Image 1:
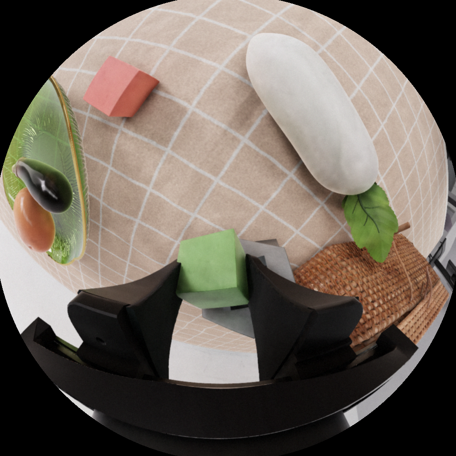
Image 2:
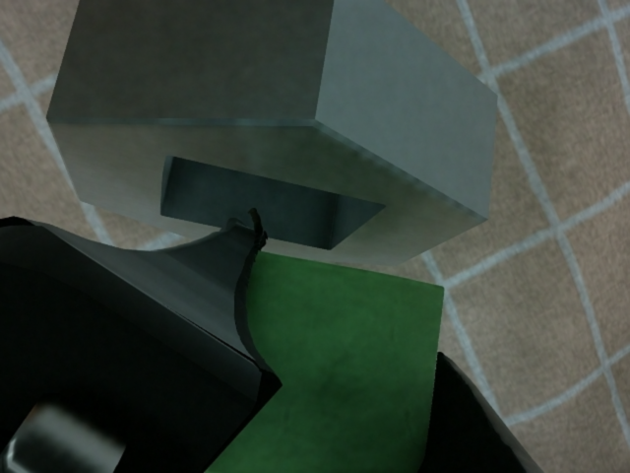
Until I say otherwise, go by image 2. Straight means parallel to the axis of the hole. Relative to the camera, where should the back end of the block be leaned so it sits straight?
Toward the camera

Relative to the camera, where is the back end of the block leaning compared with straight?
Away from the camera

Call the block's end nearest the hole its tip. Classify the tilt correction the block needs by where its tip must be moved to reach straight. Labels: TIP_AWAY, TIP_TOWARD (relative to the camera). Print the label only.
TIP_AWAY

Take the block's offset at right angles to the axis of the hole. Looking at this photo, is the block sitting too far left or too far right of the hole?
It's sitting too far right.

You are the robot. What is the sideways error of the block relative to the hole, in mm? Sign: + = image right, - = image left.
+12.2 mm

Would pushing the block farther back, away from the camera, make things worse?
Yes

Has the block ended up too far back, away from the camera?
Yes
